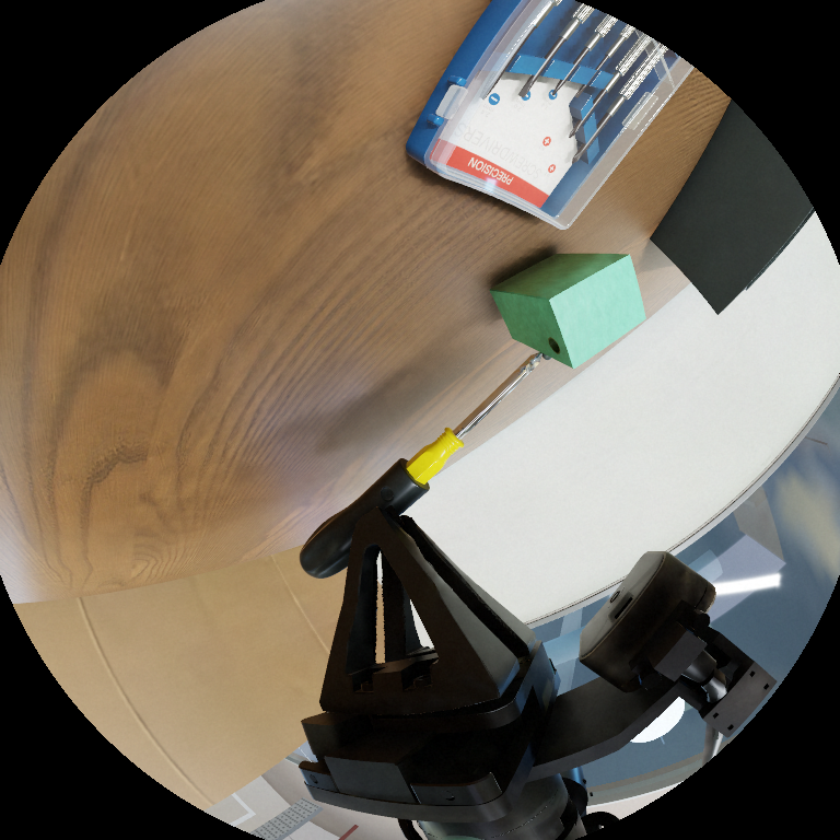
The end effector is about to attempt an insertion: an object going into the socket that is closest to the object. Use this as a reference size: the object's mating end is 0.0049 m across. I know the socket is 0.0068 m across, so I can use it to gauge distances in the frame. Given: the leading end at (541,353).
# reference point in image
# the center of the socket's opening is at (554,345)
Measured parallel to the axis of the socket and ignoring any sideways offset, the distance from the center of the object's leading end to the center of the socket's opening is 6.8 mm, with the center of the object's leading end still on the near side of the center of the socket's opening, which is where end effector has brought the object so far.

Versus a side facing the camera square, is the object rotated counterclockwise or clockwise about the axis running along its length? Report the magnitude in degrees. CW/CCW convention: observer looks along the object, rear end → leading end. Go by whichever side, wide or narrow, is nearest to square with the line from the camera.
Can't tell exactly from this view: probably between 62° clockwise and 20° clockwise. I'd look again from closer, or from another side.
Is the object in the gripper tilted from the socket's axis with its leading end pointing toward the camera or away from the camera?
Toward
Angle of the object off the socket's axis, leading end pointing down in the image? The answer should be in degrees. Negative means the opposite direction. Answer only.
-12
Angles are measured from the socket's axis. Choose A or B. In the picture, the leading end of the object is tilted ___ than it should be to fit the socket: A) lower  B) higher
B
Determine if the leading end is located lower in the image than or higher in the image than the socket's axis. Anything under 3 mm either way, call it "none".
none
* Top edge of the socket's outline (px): (549,338)
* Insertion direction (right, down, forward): [0.84, -0.53, -0.09]
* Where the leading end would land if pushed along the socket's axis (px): (553,345)
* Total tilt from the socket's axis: 13°
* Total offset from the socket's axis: 0 mm
